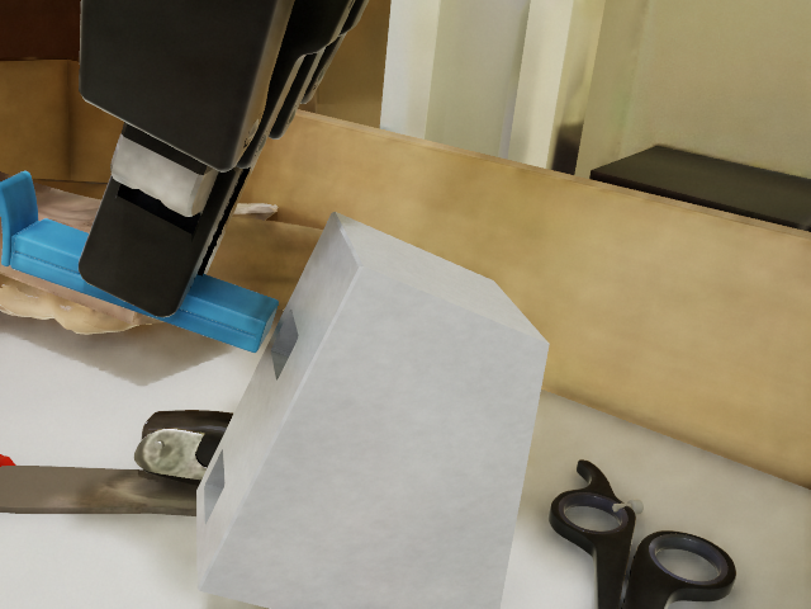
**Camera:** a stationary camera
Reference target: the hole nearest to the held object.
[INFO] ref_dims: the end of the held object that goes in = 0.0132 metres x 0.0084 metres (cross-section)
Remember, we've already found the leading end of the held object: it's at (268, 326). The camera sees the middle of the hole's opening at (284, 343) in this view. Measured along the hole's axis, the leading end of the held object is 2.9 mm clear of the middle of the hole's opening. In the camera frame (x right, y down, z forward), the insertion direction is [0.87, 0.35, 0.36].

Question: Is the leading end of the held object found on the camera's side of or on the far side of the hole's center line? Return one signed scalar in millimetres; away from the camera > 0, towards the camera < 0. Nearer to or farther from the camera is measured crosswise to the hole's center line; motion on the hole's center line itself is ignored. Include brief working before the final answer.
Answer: Leading end at (268, 326), hole at (284, 343)
Gap along the axis ≈ 2.9 mm
Pushed straight in, it lands at (280, 331)
Its miss has a component of 7.7 px away from the camera
Scale that way ≈ 1.15 px/mm
Offset = 7.7 / 1.15 = 6.7 mm
Answer: 6.7
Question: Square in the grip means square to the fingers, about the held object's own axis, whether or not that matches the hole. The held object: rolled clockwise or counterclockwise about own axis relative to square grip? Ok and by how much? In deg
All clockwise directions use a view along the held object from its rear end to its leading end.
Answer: counterclockwise, 1°
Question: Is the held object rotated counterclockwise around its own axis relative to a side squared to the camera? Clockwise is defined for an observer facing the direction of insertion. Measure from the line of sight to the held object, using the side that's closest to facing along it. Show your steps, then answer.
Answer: Across its leading end, its midline runs from (263, 342) to (273, 310)
Square to the camera, that would run from (261, 344) to (274, 309)
So it's rolled about 27° clockwise
Answer: no
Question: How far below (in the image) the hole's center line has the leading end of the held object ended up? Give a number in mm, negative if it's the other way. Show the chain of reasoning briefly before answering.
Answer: Leading end at (268, 326), hole at (284, 343)
Gap along the axis ≈ 2.9 mm
Pushed straight in, it lands at (280, 331)
Its miss has a component of 10.3 px up in the image
Scale that way ≈ 4.67 px/mm
Offset = 10.3 / 4.67 = 2.2 mm
Answer: -2.2
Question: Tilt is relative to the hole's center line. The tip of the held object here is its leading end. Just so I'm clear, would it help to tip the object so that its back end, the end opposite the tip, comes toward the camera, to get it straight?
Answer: Yes
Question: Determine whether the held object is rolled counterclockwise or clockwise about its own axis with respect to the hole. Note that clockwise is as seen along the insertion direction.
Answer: clockwise
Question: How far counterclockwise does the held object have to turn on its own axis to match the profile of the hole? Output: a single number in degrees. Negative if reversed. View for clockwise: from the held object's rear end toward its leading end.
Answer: 7
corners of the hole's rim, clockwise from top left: (291, 307), (298, 336), (276, 382), (270, 349)
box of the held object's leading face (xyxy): [255, 299, 280, 355]
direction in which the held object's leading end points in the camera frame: [0.94, 0.34, 0.05]
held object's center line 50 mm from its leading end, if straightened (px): (34, 239)
